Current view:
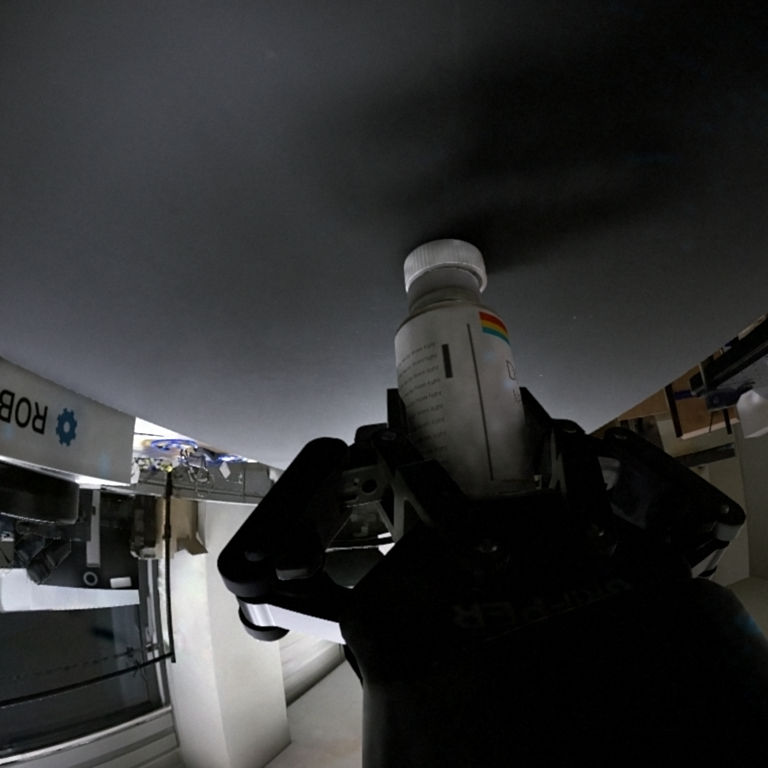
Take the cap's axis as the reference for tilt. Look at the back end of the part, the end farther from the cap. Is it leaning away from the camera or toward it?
Toward it
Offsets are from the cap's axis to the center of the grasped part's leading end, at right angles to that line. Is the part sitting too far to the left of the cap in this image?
Yes
